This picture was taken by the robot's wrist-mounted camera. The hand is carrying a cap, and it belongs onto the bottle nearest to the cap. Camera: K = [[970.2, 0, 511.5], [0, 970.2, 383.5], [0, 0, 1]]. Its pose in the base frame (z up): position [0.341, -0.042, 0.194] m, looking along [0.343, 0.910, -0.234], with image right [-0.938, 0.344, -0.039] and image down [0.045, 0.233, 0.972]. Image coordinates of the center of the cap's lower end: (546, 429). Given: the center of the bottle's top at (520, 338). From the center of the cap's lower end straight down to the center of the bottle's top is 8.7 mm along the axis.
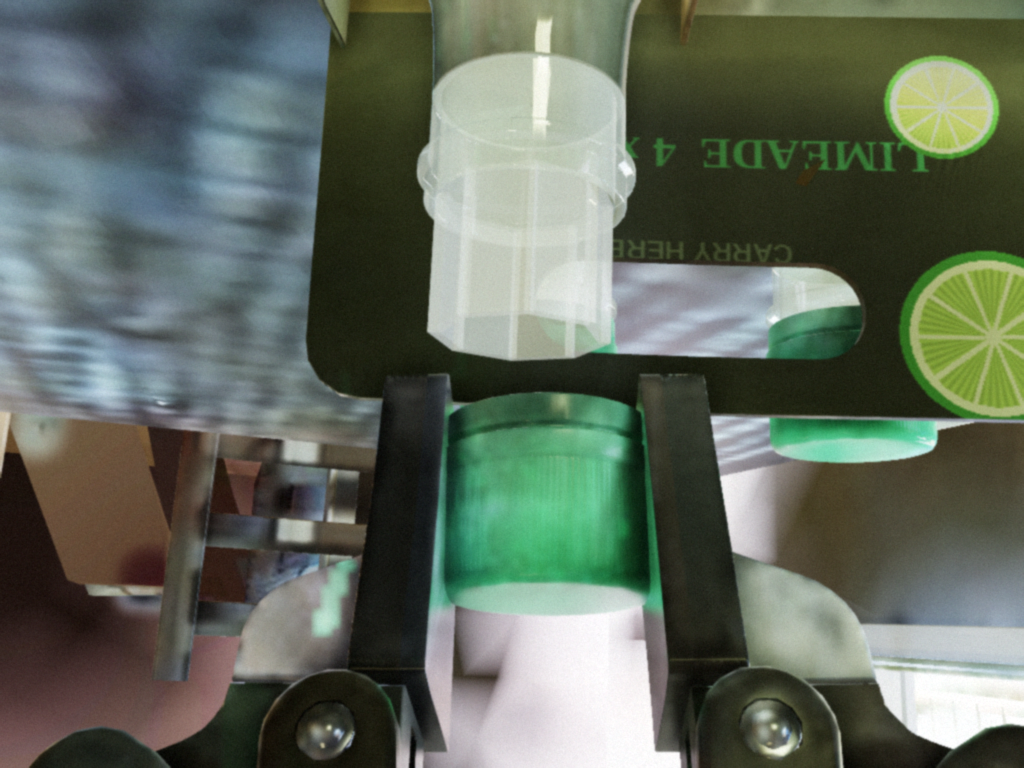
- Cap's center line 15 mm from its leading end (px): (546, 551)
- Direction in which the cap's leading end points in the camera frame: [0.01, -0.93, 0.37]
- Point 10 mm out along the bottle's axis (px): (517, 423)
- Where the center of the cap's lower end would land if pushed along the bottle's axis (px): (548, 360)

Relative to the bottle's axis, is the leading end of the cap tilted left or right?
Left

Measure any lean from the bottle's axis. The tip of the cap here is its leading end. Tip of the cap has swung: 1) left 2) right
1

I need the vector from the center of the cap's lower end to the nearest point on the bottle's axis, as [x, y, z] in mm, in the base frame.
[0.1, -10.1, 0.0]

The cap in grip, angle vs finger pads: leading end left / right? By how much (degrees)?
1° right

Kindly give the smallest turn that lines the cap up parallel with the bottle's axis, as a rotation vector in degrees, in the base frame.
[-7, 4, 0]

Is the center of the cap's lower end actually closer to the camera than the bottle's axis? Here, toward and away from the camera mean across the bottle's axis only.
No

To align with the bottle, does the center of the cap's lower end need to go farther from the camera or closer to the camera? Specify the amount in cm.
0.95 cm closer

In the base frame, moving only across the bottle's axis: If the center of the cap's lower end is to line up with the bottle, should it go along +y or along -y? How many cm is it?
1.01 cm -y

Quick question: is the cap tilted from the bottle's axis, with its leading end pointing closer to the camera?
No

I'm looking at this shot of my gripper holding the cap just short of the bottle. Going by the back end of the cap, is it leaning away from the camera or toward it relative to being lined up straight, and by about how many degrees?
Toward the camera, 8°
